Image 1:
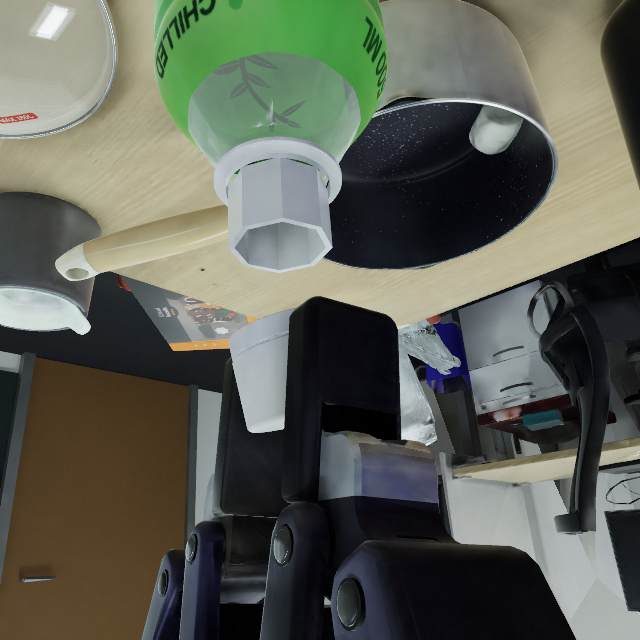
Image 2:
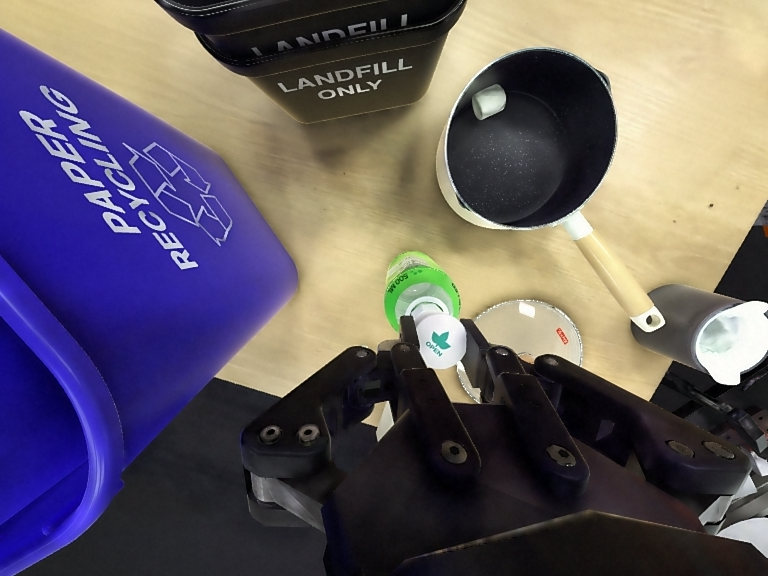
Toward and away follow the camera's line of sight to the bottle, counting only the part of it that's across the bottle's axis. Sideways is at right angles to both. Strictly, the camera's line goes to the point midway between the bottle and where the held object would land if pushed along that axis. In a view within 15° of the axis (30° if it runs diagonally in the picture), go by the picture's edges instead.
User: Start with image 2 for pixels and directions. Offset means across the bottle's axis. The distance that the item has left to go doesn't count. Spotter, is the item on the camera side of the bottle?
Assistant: Yes
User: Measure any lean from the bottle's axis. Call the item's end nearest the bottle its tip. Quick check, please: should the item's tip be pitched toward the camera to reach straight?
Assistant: Yes
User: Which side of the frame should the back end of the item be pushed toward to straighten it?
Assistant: Left
